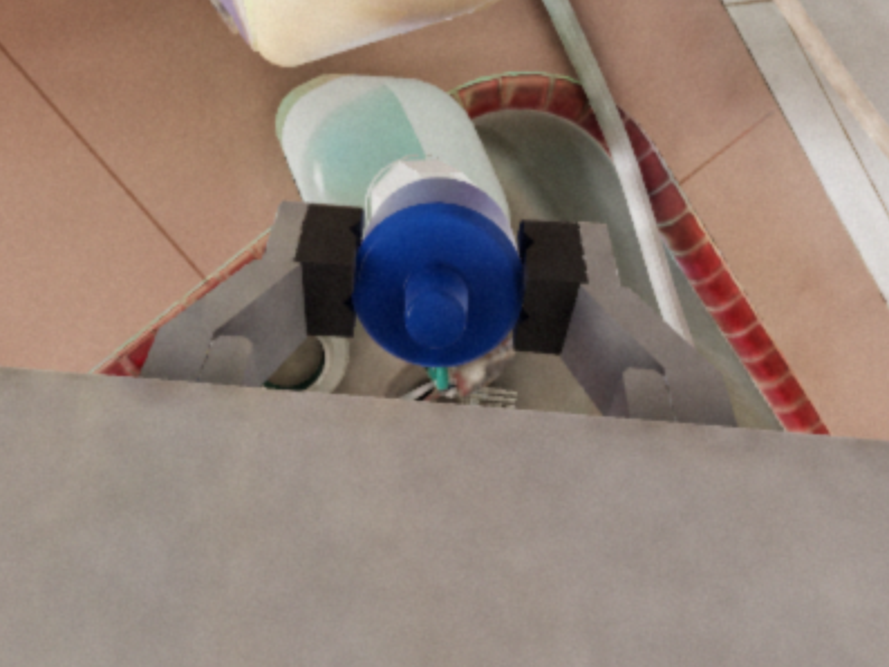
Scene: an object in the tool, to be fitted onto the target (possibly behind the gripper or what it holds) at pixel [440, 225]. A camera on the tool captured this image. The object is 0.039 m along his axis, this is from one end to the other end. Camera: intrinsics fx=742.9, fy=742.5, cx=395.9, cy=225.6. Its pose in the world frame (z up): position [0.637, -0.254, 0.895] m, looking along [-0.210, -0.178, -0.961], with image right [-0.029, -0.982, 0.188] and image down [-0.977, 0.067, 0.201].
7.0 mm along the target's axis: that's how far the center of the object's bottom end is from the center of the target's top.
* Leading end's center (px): x=439, y=249
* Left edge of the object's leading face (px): x=365, y=246
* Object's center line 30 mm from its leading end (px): x=436, y=302
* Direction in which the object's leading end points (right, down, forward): [0.07, -0.25, 0.97]
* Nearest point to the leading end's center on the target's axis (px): x=449, y=233
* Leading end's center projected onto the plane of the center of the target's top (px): x=430, y=241
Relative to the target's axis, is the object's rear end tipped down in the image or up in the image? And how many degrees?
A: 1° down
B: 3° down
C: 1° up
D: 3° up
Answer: B
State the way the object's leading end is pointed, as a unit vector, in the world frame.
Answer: [0.04, -0.26, -0.97]
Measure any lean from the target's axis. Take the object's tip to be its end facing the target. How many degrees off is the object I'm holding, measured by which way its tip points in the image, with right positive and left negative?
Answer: 15°
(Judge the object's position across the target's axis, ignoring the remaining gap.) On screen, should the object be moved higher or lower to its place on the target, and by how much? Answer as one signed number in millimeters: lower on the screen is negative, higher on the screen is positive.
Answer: +3 mm
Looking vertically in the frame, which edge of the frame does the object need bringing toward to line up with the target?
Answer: The top edge
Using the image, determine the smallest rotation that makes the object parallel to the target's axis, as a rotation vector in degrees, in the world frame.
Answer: [15, 2, 0]
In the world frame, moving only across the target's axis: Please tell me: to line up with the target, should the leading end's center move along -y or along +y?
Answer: -y
